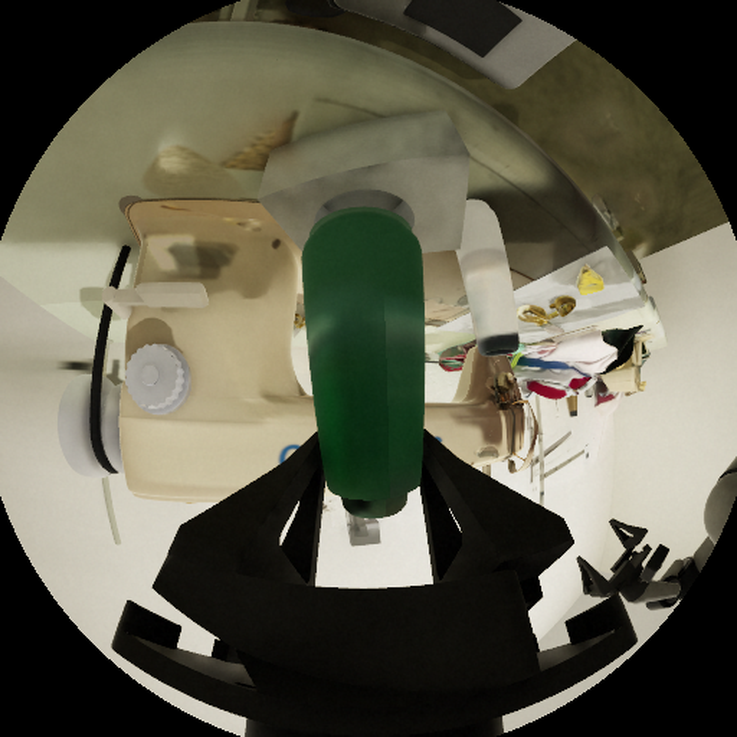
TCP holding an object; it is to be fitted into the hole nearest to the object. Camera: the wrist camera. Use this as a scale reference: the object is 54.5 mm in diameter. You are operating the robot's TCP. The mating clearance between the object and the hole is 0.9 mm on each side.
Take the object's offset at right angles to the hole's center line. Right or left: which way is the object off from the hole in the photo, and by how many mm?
Left, 2 mm

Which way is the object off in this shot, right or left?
It's off to the left.

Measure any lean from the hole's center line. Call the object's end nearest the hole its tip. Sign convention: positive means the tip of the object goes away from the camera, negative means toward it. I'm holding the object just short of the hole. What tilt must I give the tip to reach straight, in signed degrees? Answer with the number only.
4

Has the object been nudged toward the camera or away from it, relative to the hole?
Toward it
